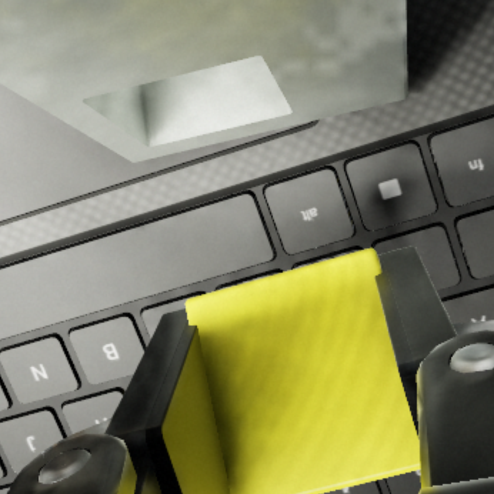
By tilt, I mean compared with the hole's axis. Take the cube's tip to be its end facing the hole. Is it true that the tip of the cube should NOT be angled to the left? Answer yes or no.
yes

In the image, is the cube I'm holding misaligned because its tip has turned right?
No

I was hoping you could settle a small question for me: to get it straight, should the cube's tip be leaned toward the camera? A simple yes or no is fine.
Yes

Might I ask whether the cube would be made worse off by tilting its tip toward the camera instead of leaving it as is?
No

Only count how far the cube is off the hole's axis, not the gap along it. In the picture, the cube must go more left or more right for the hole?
More left

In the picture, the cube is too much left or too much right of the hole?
Too much right

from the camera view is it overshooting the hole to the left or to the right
to the right
